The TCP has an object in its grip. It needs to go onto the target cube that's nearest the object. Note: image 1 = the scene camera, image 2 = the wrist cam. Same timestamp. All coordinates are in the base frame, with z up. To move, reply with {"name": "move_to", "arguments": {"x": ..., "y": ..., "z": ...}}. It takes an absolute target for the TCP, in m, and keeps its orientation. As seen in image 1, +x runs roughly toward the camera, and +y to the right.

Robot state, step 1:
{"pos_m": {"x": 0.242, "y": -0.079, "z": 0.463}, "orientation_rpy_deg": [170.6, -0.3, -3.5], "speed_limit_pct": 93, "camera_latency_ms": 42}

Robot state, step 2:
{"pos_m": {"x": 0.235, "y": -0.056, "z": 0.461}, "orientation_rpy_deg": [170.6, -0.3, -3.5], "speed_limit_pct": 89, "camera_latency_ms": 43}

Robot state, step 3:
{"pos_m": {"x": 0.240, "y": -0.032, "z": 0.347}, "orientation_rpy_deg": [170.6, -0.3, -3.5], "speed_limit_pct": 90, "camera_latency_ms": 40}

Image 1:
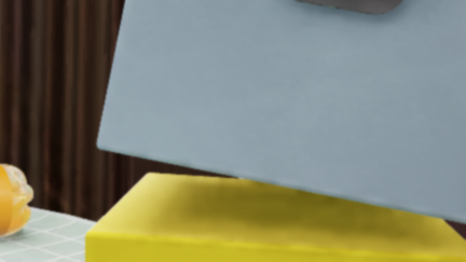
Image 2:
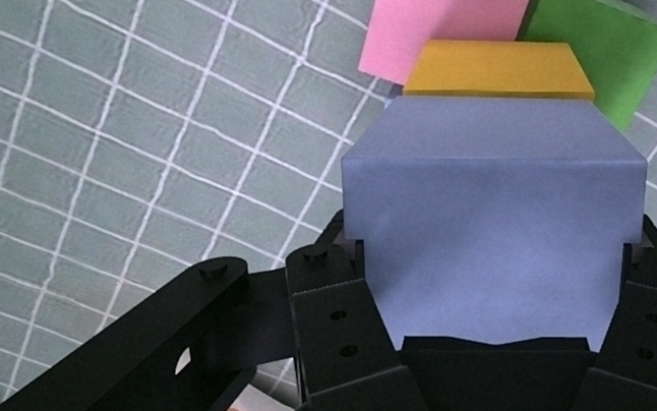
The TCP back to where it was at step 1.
{"name": "move_to", "arguments": {"x": 0.242, "y": -0.079, "z": 0.463}}
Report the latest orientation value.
[170.6, -0.3, -3.5]
